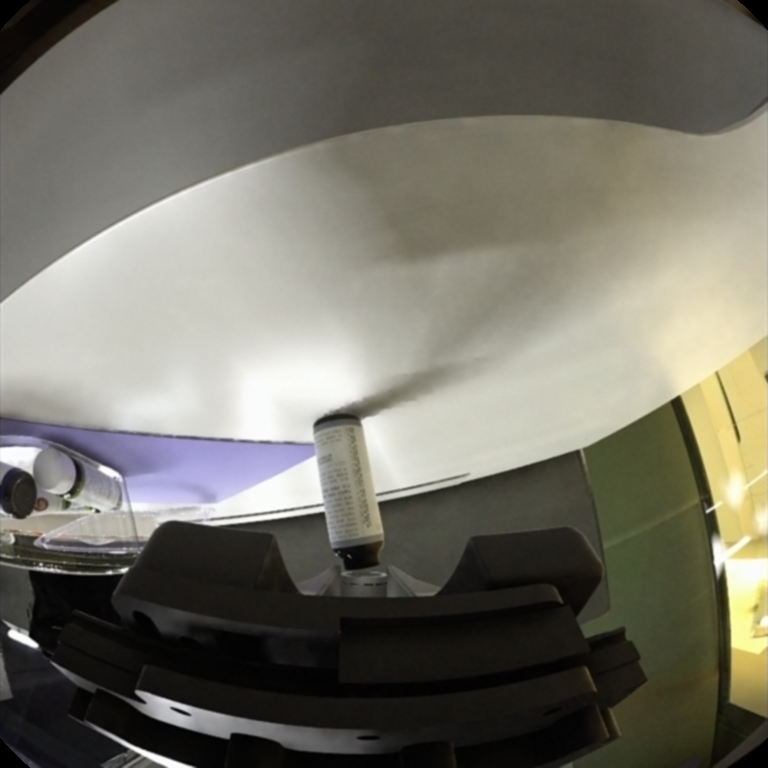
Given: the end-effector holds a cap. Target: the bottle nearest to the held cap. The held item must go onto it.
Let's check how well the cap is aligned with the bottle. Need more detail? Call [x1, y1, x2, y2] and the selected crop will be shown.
[310, 510, 410, 610]
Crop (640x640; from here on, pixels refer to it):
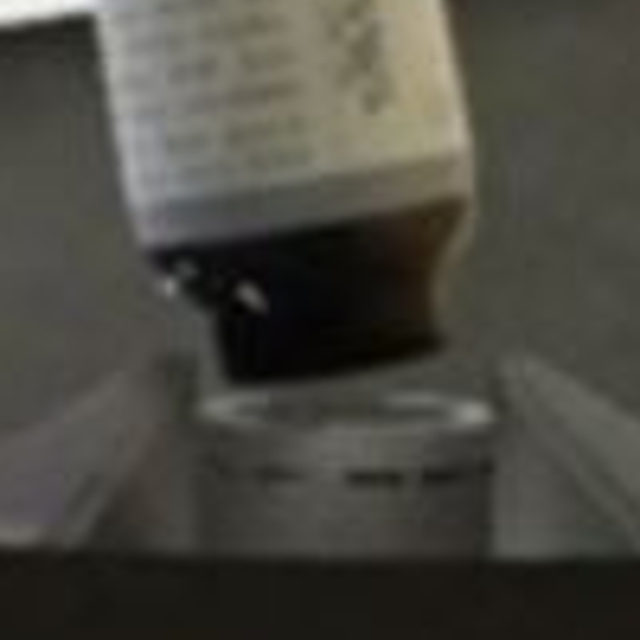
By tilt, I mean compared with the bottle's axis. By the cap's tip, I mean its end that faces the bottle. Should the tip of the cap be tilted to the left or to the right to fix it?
The tip should be tilted to the left.
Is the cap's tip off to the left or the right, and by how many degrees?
The right, 11.6°
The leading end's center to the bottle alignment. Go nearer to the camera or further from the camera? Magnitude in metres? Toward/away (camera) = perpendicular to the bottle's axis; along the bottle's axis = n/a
Can't tell exactly from this view: somewhere between 0.0030 m nearer and 0.0160 m further. I'd look again from closer, or from another side.
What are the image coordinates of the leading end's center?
(345, 411)
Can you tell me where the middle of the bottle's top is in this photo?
(337, 364)
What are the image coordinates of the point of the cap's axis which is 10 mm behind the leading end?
(343, 546)
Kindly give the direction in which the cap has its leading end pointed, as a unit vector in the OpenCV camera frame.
[0.01, -0.92, 0.39]
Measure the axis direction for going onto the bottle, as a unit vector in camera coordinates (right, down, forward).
[-0.19, -0.91, 0.37]
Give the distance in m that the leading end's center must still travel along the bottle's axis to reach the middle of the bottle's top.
0.0035 m
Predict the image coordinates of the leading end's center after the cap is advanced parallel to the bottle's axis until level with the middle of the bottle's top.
(335, 364)
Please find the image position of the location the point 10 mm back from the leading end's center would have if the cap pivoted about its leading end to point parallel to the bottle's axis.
(372, 544)
